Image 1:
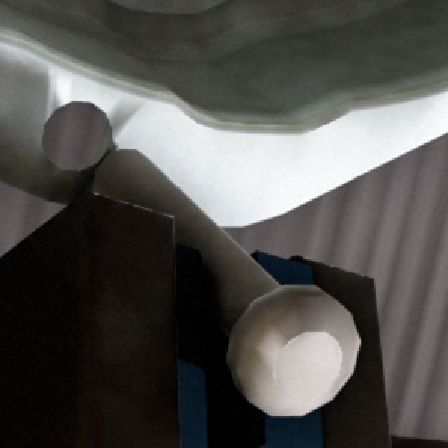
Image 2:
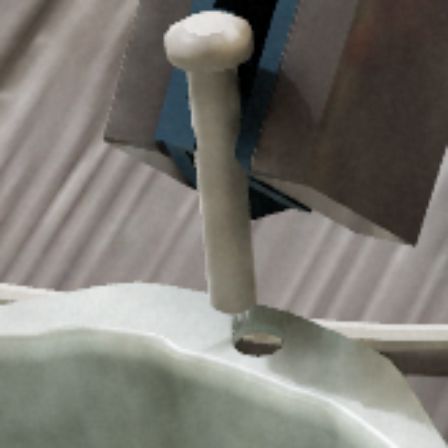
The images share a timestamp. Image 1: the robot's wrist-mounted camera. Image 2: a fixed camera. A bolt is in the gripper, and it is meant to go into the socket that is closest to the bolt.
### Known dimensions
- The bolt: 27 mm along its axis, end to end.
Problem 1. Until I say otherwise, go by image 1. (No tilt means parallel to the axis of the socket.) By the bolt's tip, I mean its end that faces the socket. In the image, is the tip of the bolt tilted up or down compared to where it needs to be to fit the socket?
up

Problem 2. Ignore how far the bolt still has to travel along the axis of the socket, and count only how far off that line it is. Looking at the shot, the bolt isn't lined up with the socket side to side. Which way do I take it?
Left

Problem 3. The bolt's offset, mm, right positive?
2 mm

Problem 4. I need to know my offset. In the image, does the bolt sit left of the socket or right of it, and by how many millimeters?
Right of it, 2 mm

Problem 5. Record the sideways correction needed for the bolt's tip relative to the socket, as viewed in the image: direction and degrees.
Right, 2°

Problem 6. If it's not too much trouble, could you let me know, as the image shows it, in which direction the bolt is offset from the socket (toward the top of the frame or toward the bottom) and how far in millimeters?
Toward the bottom of the frame, 2 mm
